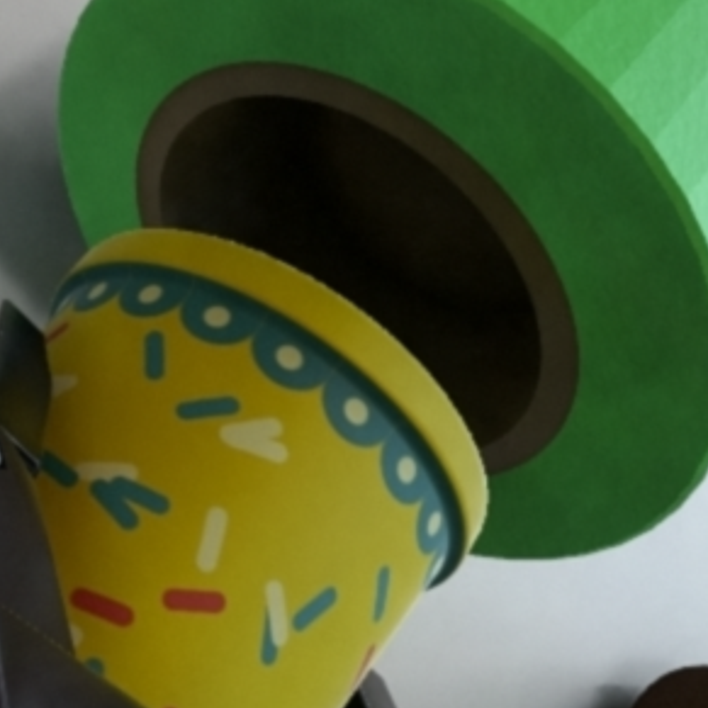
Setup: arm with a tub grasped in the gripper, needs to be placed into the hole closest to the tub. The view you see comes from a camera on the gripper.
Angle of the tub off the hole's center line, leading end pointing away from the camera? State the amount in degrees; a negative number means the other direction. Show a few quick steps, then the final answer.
If it were straight, the tub would be seen about 59° from end-on
It's seen about 61° from end-on
Its rear end leans 61 - 59 = 2° away from the camera, so its leading end points toward the camera
So: -2
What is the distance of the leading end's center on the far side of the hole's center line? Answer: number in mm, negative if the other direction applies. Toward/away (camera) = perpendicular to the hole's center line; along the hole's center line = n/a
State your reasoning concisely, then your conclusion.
Leading end at (263, 407), hole at (330, 289)
Gap along the axis ≈ 18.4 mm
Pushed straight in, it lands at (361, 300)
Its miss has a component of 12.8 px toward the camera
Scale that way ≈ 5.72 px/mm
Offset = 12.8 / 5.72 = 2.2 mm
So: -2.2
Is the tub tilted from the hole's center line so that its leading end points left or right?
Left
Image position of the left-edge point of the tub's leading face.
(79, 265)
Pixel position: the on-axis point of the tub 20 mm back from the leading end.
(153, 560)
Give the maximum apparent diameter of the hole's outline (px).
446 px
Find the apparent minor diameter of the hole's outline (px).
275 px
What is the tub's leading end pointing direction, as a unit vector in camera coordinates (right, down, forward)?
[0.57, -0.68, 0.46]
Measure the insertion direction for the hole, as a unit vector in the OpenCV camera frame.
[0.64, -0.61, 0.47]
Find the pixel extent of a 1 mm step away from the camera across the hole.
5.6
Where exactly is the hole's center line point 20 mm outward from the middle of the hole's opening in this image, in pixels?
(222, 402)
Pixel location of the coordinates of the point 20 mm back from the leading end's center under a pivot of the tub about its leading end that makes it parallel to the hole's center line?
(138, 544)
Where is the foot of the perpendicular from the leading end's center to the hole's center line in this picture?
(232, 393)
